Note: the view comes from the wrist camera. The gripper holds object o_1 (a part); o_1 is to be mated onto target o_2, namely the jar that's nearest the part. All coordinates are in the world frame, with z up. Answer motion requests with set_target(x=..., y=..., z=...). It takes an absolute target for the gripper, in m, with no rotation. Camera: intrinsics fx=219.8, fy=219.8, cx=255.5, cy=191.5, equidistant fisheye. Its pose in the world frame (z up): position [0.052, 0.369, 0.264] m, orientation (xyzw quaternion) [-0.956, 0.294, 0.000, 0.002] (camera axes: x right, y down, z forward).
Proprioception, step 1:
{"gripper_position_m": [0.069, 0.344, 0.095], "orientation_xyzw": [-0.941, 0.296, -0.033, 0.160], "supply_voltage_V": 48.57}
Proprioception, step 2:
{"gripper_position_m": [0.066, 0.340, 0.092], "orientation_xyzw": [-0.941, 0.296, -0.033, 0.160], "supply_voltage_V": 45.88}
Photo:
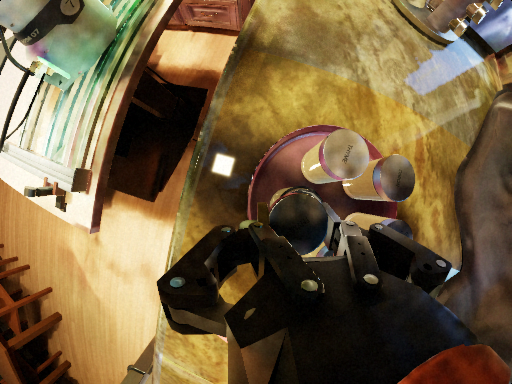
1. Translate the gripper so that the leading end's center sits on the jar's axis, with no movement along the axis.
set_target(x=0.077, y=0.340, z=0.092)
